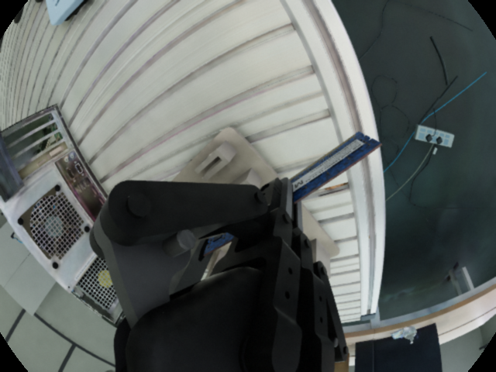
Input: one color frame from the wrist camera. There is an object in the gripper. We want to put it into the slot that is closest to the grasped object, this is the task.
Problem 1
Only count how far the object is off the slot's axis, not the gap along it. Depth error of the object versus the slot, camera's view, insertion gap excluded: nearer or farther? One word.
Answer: nearer
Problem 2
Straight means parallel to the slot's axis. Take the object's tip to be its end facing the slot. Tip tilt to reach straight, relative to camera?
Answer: 11° away from the camera.
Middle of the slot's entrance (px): [206, 246]
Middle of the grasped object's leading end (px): [208, 241]
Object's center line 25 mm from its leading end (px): [232, 227]
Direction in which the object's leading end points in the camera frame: [-0.77, 0.54, 0.34]
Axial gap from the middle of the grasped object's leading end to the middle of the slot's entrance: 19.9 mm
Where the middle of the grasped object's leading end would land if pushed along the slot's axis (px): [194, 248]
